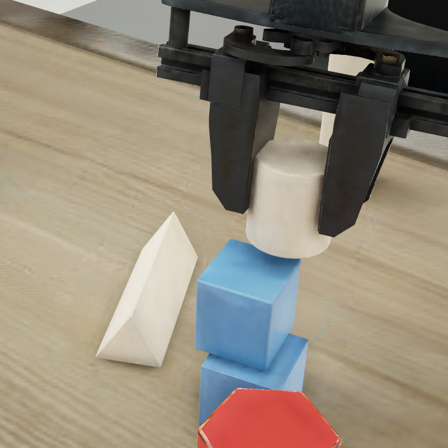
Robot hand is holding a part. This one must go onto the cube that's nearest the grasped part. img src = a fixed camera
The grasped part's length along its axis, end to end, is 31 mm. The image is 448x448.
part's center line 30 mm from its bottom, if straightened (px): (295, 160)

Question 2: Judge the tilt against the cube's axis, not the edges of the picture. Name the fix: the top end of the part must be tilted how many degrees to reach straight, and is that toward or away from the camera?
4 degrees toward the camera
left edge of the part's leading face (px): (245, 232)
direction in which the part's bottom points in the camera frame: [-0.07, 0.87, 0.49]
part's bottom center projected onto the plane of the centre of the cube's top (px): (286, 254)

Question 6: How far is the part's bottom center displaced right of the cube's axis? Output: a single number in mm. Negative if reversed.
11.7

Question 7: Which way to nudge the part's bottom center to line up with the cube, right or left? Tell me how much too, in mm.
left, 11.7 mm
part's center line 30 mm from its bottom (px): (297, 158)

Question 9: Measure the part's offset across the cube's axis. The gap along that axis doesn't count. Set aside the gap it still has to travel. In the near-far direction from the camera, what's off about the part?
It's too far from the camera.

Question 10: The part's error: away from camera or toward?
Away from the camera.

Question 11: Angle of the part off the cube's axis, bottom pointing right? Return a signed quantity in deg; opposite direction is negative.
-1
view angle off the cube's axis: 54 deg
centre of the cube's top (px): (250, 268)
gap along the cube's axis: 7.1 mm
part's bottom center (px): (287, 237)
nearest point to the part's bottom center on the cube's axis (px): (251, 251)
